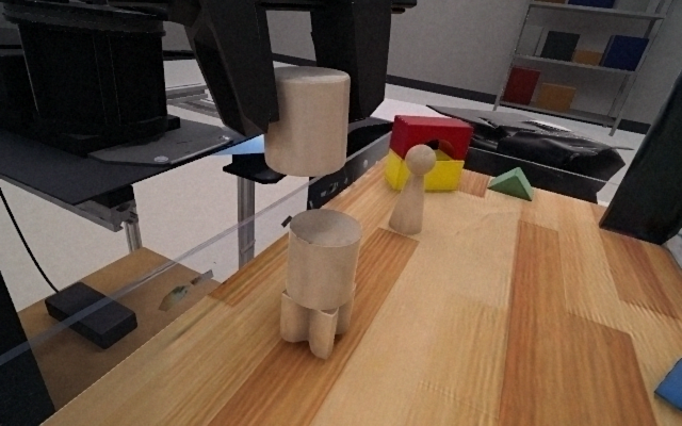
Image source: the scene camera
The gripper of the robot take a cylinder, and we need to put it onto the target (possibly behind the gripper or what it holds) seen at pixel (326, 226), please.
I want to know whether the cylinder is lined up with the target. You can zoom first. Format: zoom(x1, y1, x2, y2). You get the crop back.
zoom(180, 20, 430, 270)
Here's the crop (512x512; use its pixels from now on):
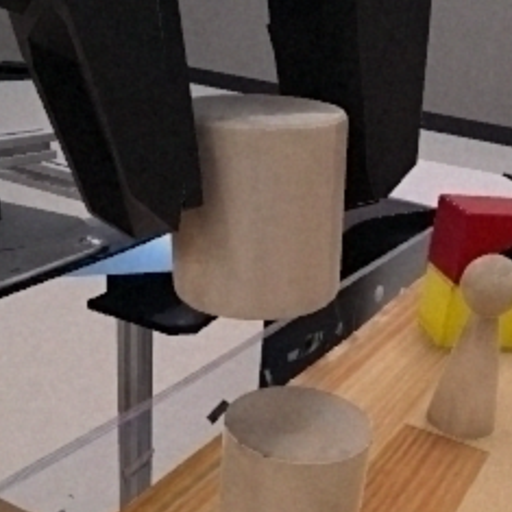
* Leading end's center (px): [257, 289]
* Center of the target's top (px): [299, 421]
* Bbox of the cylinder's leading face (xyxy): [174, 261, 338, 323]
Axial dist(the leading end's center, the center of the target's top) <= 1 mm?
No
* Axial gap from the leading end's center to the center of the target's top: 24.7 mm
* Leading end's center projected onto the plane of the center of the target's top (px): [247, 410]
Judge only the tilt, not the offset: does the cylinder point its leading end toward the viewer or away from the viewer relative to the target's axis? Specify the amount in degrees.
Away, 1 degree
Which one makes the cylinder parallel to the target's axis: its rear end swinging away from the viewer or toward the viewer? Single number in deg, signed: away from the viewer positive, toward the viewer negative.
+1
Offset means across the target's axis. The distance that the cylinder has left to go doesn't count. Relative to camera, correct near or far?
Near
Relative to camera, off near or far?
Far
